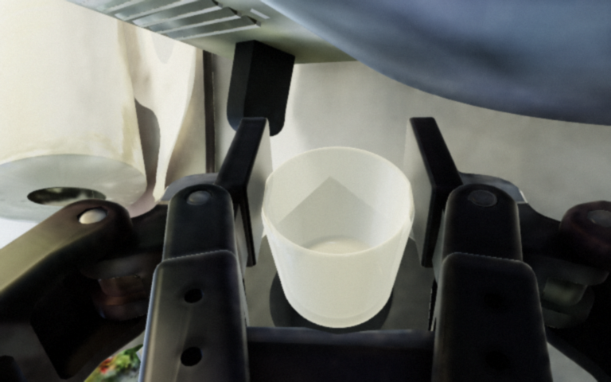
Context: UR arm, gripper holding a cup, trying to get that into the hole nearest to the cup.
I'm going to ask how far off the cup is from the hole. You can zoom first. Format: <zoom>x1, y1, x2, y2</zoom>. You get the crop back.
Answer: <zoom>210, 120, 450, 360</zoom>
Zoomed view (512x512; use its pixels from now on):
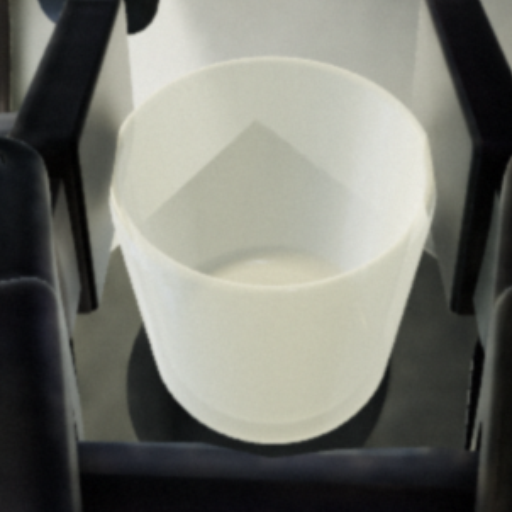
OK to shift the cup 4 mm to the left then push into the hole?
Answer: Not yet. Swing the cup's tail end 14° to the left and 10° toward the bottom of the picture, pivoting on its leading end. Then make that move, and push it straight in.
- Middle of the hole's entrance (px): [253, 366]
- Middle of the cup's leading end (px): [270, 345]
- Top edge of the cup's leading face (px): [266, 256]
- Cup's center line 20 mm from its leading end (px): [270, 258]
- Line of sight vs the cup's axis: 34°
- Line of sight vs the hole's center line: 27°
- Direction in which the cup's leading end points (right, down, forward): [0.05, 0.71, 0.71]
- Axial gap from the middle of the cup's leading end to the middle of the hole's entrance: 6 mm
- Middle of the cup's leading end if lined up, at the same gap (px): [243, 351]
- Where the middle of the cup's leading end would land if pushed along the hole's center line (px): [279, 360]
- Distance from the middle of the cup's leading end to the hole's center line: 4 mm
